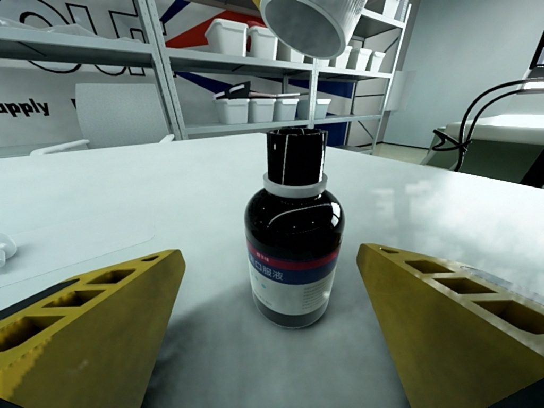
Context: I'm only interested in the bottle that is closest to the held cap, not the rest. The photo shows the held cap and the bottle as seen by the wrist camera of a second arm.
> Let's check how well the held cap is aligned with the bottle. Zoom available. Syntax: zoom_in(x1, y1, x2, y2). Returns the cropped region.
zoom_in(190, 0, 410, 220)
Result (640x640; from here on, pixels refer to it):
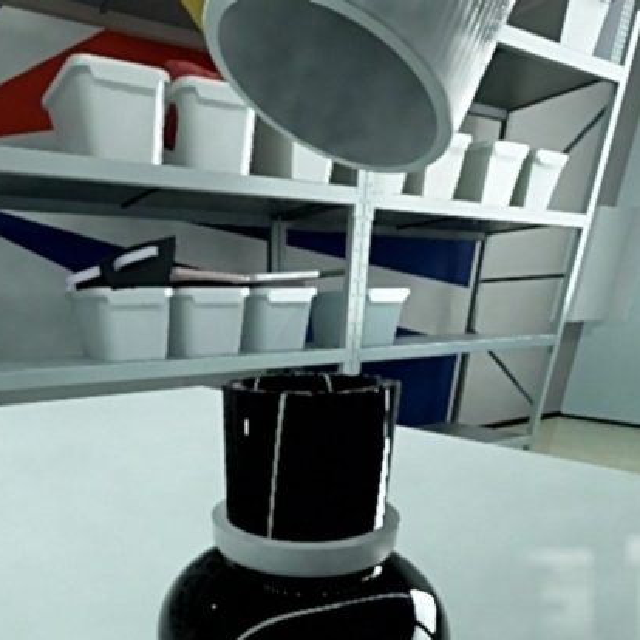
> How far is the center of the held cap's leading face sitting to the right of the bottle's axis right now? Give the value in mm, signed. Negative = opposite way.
0.5
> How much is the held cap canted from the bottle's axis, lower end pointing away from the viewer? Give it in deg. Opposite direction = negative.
-9
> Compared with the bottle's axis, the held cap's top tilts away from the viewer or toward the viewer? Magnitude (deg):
Away, 9°
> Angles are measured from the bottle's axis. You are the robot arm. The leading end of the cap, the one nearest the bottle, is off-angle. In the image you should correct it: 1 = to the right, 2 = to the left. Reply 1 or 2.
1
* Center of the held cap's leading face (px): [326, 95]
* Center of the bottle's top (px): [309, 382]
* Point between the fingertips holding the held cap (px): [354, 51]
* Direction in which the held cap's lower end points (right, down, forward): [-0.37, 0.86, 0.36]
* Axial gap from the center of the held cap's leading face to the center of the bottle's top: 27.6 mm
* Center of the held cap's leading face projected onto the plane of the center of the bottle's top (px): [313, 383]
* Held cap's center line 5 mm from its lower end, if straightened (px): [330, 27]
